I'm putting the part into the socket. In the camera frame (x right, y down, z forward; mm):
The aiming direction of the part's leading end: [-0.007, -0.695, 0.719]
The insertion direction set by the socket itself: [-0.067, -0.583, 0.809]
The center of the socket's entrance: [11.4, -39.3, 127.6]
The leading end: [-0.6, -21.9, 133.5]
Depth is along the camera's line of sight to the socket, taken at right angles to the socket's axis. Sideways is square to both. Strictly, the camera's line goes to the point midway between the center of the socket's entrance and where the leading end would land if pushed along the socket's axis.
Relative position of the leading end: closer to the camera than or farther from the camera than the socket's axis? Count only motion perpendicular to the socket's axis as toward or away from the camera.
farther
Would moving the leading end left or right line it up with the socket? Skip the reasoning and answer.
right
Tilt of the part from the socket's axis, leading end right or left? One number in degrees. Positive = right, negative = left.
5
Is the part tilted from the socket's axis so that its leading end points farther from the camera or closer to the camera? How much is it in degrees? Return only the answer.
closer, 7°
